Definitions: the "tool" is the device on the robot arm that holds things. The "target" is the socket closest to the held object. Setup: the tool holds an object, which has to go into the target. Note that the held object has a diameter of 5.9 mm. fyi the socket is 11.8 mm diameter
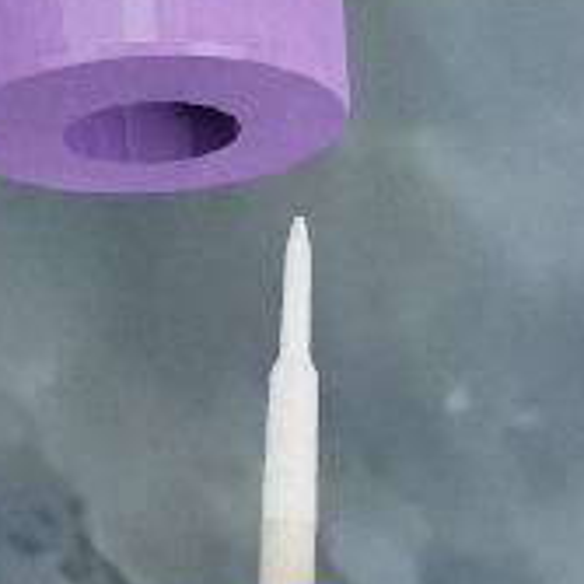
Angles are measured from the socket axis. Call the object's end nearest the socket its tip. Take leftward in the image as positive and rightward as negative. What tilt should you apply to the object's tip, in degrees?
6.5°

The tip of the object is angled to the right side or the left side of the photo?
It is angled to the right side.

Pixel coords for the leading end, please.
[299, 218]

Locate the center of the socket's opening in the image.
[152, 134]

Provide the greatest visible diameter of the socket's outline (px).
180 px

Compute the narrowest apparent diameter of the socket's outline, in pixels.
61 px

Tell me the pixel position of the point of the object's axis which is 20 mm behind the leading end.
[288, 518]

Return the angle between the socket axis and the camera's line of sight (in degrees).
72.2 deg

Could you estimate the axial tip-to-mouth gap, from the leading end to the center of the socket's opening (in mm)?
6.0 mm

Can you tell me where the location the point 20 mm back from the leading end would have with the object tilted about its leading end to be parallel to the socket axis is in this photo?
[321, 518]

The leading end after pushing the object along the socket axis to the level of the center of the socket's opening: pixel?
[292, 123]
